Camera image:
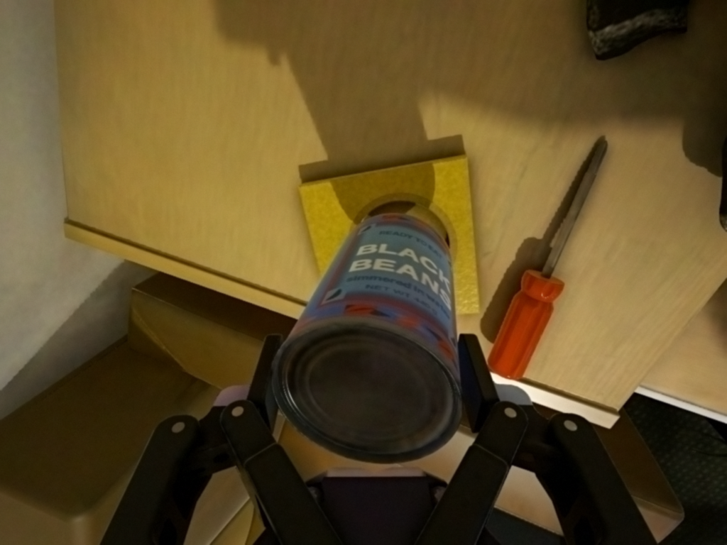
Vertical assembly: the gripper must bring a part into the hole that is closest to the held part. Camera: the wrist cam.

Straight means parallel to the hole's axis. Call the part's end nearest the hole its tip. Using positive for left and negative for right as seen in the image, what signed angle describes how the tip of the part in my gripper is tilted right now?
2°
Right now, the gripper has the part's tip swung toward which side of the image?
Left
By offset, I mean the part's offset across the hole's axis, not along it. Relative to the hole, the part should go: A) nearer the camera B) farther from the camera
B
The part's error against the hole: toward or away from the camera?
Toward
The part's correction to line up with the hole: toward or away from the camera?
Away
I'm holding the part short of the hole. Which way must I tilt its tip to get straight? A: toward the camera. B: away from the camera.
B
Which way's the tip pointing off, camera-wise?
Toward the camera.
